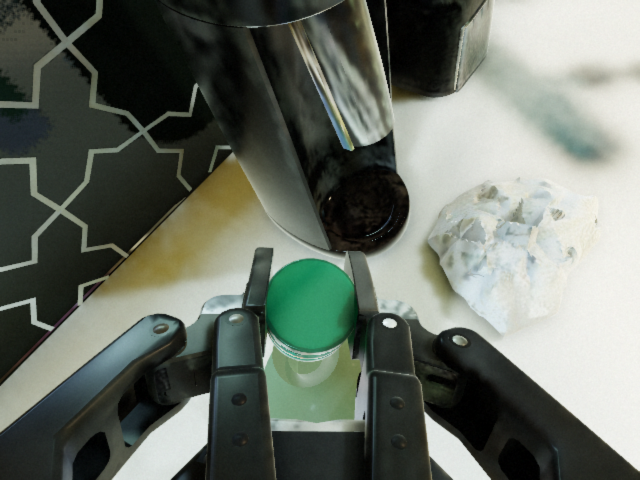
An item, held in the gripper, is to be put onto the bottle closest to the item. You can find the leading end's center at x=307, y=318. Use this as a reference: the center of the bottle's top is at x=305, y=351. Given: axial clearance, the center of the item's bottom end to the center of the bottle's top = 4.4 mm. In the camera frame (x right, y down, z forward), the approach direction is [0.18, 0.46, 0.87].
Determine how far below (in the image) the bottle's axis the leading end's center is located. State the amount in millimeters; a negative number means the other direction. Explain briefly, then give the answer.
Leading end at x=307, y=318, bottle at x=305, y=351
Gap along the axis ≈ 4.4 mm
Pushed straight on, it lands at x=310, y=322
Its miss has a component of 29.0 px up in the image
Scale that way ≈ 2.66 px/mm
Offset = 29.0 / 2.66 = 10.9 mm
Final answer: -10.9
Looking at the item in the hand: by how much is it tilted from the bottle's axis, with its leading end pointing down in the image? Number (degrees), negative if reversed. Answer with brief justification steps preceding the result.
Leading end at x=307, y=318
20 mm back along its center line: x=311, y=305
If it were straight, that would be at x=295, y=301
The difference has a component of 4.0 px down in the image
At about 2.93 px/mm, that's 4.0 / 2.93 = 1.4 mm
Its rear end leans asin(1.4 / 20) = 4° that way, so its leading end points up in the image
Final answer: -4
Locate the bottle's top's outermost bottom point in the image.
x=304, y=387
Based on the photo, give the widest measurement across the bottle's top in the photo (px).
71
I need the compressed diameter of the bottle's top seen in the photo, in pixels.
66
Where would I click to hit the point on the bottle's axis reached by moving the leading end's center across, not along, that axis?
x=302, y=348
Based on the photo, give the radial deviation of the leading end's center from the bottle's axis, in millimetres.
11.1
